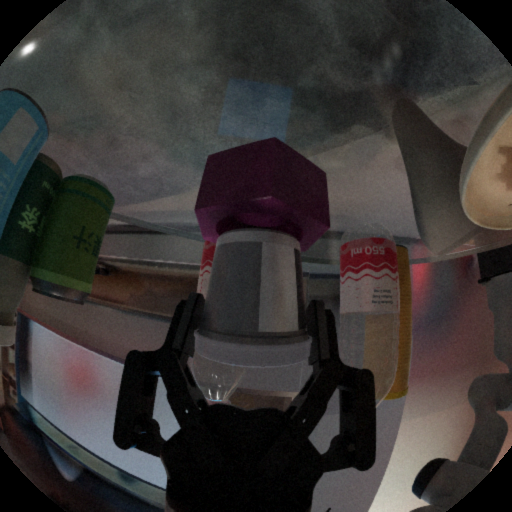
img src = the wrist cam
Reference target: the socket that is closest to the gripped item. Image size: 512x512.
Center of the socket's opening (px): [259, 234]
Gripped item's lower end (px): [258, 241]
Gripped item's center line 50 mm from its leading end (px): [254, 321]
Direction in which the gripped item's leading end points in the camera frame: [0.06, -0.98, 0.21]

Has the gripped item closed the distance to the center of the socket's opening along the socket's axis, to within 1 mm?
No
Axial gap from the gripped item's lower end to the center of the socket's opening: 1.0 cm

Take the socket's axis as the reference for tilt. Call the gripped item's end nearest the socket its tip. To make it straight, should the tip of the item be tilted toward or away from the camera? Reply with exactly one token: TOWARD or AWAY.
AWAY

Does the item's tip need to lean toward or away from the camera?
It needs to lean away from the camera.

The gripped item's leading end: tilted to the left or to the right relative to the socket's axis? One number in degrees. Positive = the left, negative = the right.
2

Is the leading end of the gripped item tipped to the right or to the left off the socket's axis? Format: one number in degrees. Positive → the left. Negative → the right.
2

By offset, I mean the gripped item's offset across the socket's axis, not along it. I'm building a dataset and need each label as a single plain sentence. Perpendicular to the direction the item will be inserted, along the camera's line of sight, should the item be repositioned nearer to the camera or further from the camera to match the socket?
It should be repositioned further from the camera.
